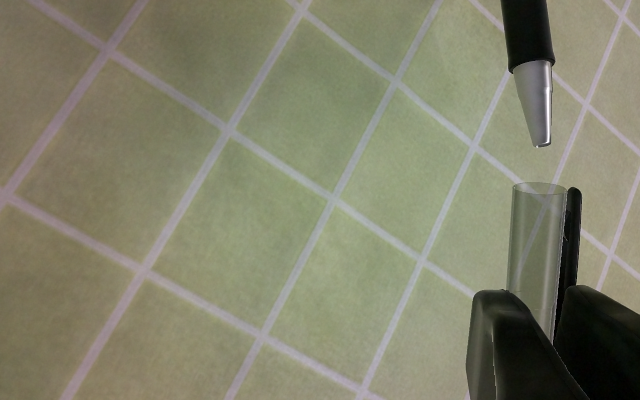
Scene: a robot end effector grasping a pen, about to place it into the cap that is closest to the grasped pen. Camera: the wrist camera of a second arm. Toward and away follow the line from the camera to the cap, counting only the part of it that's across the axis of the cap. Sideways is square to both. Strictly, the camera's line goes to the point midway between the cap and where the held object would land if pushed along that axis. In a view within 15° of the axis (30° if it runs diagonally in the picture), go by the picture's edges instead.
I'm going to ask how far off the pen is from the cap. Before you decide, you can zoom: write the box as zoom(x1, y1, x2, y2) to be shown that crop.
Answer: zoom(400, 20, 640, 260)
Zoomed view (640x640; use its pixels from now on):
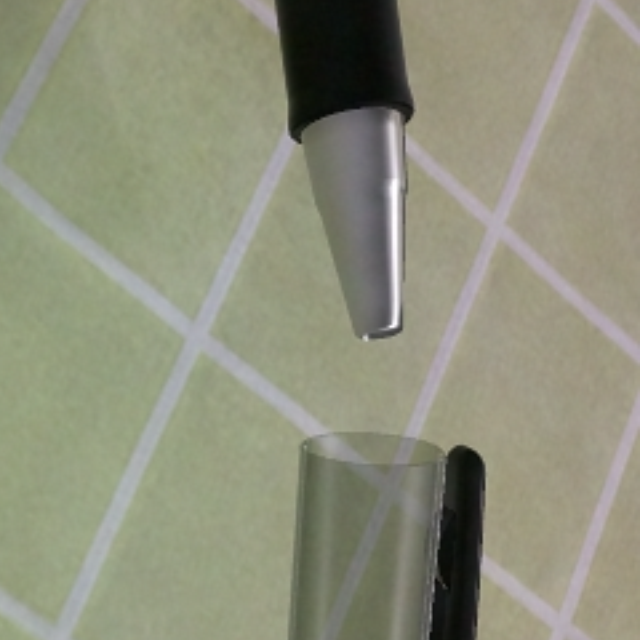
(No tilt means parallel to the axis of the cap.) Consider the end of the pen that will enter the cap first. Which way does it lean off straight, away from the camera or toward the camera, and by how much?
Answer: Toward the camera, 21.6°
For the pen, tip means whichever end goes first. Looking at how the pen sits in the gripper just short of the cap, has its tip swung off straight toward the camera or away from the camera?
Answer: Its tip has swung 21.6° toward the camera.
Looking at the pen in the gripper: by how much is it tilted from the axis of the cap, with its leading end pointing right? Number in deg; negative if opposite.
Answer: 11.1
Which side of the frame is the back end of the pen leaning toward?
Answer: Left
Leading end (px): [379, 335]
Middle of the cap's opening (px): [371, 448]
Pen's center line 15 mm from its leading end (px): [352, 130]
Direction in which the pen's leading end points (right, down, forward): [0.07, 0.99, -0.15]
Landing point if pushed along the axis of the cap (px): [370, 447]
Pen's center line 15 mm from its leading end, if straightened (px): [397, 115]
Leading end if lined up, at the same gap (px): [381, 336]
